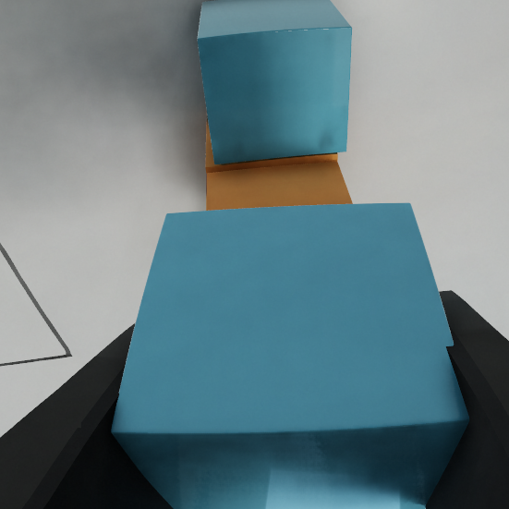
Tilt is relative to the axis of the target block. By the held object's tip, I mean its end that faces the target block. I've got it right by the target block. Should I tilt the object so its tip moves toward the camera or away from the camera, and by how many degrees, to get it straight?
Tip toward the camera, 4°

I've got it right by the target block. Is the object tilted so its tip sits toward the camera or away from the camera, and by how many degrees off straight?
Tip away from the camera, 4°

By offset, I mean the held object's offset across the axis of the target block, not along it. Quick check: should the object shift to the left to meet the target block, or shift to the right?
It should shift to the right.

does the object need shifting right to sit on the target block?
yes

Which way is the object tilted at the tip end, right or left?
Right

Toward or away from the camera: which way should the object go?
Toward the camera

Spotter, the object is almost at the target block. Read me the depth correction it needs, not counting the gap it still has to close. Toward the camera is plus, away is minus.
+8.1 mm

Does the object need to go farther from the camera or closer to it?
Closer to the camera, by 8.1 mm.
